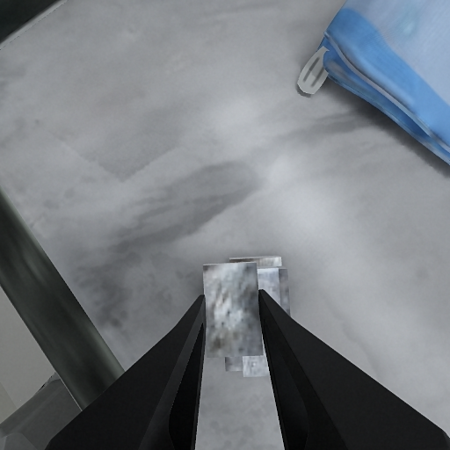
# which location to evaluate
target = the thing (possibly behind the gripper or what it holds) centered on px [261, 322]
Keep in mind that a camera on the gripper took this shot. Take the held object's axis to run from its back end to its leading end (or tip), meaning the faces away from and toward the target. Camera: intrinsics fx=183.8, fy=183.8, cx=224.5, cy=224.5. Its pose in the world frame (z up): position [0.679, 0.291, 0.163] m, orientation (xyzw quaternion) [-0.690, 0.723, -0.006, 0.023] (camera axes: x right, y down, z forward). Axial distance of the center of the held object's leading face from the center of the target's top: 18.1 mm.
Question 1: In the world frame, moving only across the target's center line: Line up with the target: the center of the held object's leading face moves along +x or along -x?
-x

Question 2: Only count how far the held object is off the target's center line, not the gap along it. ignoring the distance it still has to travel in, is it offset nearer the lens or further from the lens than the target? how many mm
nearer the lens, 21.8 mm

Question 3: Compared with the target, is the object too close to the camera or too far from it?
Too close

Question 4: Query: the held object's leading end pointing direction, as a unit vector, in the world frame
[-0.05, -0.01, -1.00]

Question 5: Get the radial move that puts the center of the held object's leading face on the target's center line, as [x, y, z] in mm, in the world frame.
[-18.7, -19.6, 0.0]

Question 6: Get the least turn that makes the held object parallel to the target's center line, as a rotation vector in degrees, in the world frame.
[0, -3, 0]

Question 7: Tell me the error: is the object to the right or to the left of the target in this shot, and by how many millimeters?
To the left, 16.1 millimeters
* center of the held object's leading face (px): (232, 306)
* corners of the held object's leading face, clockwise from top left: (203, 264), (255, 261), (262, 350), (208, 352)
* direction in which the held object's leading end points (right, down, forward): [0.03, 0.09, 1.00]
